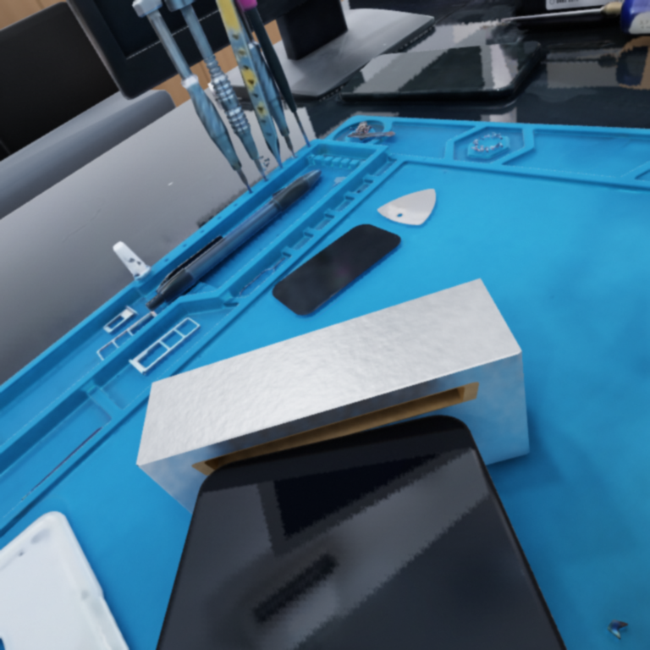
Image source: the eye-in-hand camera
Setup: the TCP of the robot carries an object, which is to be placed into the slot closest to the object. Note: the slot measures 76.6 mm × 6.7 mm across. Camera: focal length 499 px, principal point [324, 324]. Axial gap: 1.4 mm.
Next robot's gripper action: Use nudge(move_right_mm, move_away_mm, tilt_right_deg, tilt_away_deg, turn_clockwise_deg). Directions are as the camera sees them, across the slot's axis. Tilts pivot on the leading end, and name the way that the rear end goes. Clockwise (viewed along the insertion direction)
nudge(0.4, -3.7, 4, 15, -4)
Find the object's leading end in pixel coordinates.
[332, 443]
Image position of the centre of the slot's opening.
[332, 431]
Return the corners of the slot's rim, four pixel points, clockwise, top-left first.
[205, 460], [464, 385], [467, 400], [216, 472]
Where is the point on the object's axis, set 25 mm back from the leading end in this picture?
[336, 513]
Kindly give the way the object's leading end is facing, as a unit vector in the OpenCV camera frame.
[-0.02, -0.46, 0.89]
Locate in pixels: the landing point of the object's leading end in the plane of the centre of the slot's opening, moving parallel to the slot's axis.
[332, 439]
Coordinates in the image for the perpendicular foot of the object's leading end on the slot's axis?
[333, 435]
